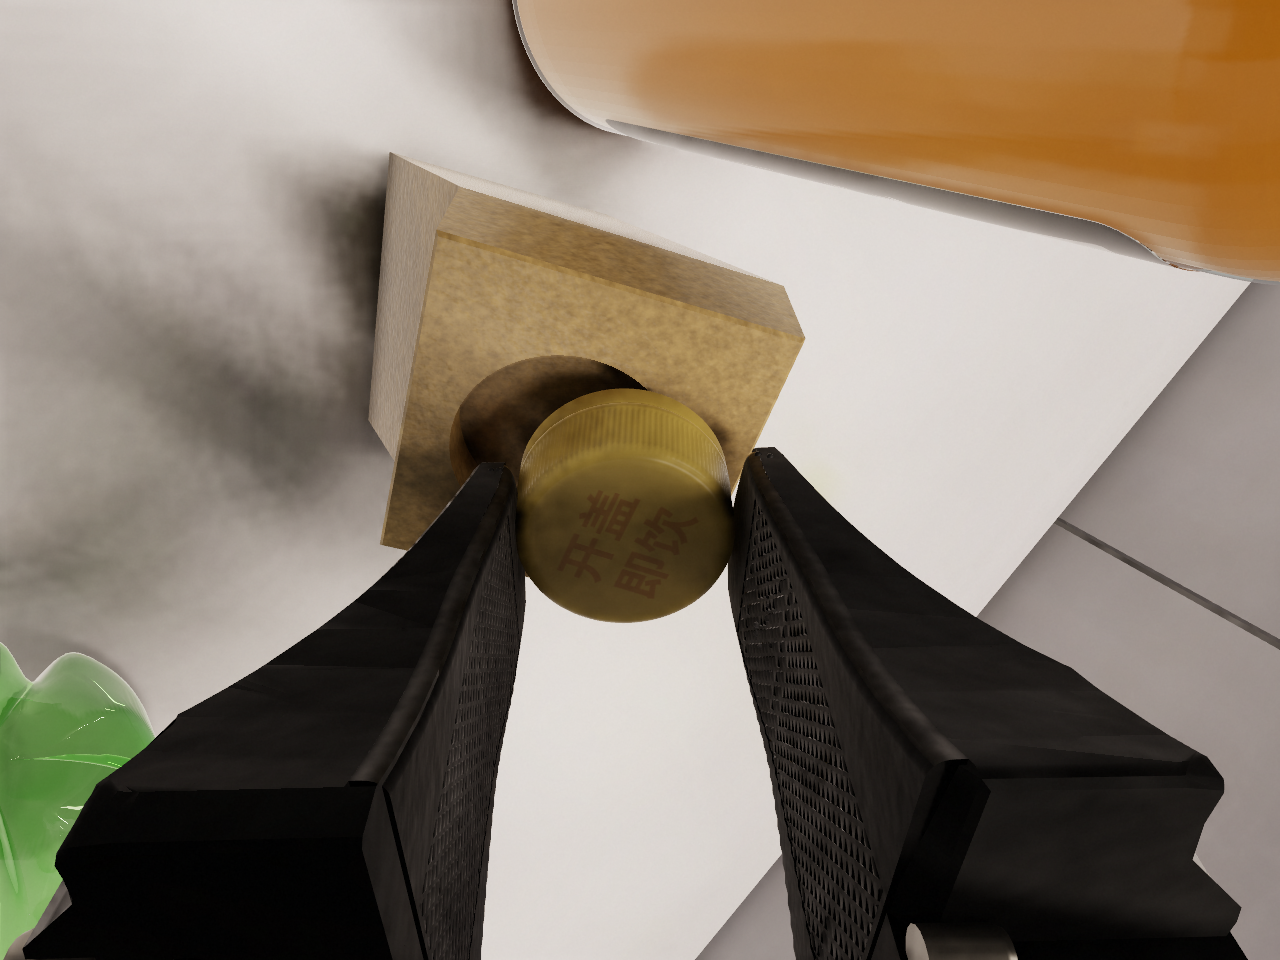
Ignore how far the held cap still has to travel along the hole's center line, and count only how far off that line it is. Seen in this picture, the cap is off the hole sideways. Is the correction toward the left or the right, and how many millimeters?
Toward the left, 9.4 mm

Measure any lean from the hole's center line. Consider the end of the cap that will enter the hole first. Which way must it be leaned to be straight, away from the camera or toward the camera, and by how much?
Toward the camera, 2°

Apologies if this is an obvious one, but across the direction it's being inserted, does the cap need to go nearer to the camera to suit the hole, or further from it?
nearer

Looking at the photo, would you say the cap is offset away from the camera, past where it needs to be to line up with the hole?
Yes
